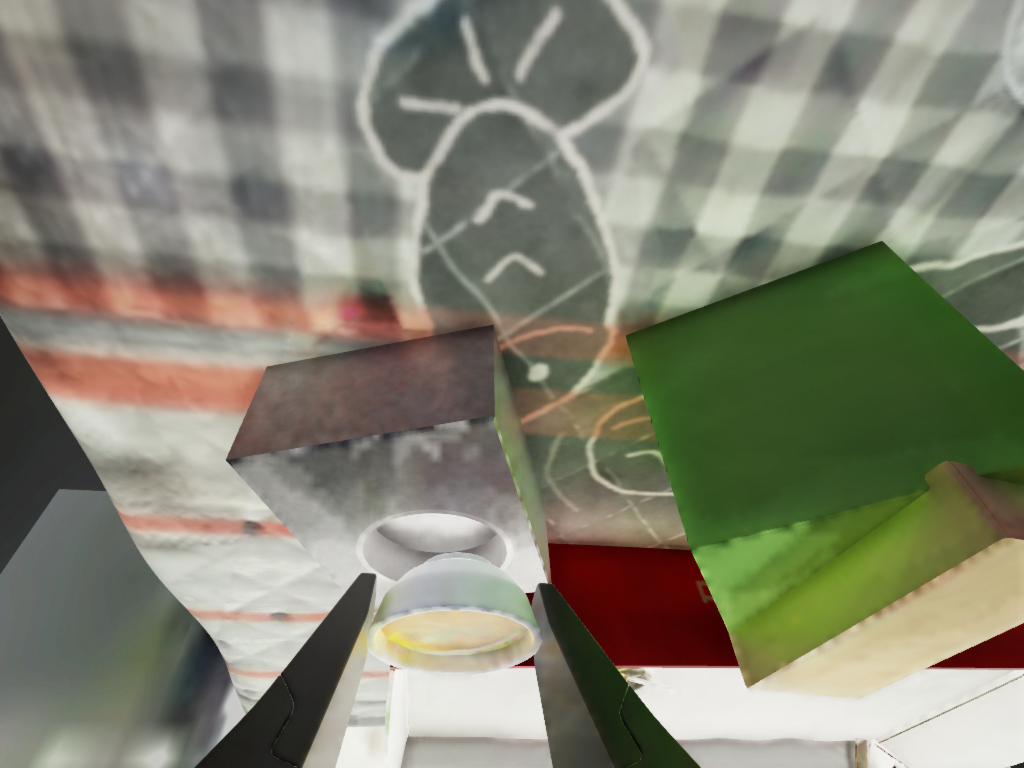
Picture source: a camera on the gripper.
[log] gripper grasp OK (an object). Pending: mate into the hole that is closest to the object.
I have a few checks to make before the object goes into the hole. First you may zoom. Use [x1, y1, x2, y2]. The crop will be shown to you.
[280, 390, 620, 730]
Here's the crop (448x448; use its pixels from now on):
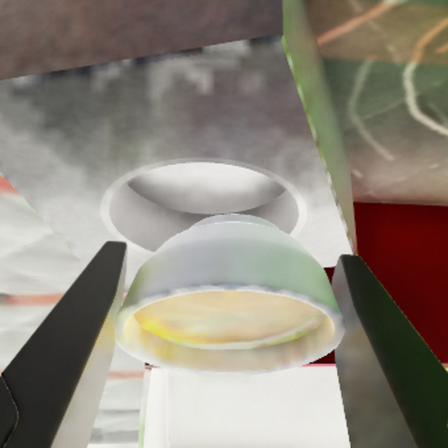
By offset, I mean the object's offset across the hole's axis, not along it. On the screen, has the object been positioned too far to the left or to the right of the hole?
It has been positioned too far to the right.
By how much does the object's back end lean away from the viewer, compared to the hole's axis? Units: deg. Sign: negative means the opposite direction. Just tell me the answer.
+1
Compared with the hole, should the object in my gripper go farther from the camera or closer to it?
It should go farther from the camera.
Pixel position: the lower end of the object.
(234,237)
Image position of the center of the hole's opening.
(205,215)
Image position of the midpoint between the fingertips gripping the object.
(243,258)
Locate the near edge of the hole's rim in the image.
(206,162)
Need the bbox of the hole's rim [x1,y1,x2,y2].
[109, 162, 298, 260]
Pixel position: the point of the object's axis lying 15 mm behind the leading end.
(231,314)
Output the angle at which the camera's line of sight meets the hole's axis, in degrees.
60°
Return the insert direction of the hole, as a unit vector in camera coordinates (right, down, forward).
[-0.03, -0.68, 0.73]
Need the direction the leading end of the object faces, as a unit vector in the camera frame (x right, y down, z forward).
[-0.03, -0.70, 0.72]
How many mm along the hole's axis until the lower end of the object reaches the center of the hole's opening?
6 mm
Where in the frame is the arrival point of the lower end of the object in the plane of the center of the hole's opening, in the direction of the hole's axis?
(235,211)
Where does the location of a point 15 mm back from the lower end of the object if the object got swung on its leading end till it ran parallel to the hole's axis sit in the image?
(231,313)
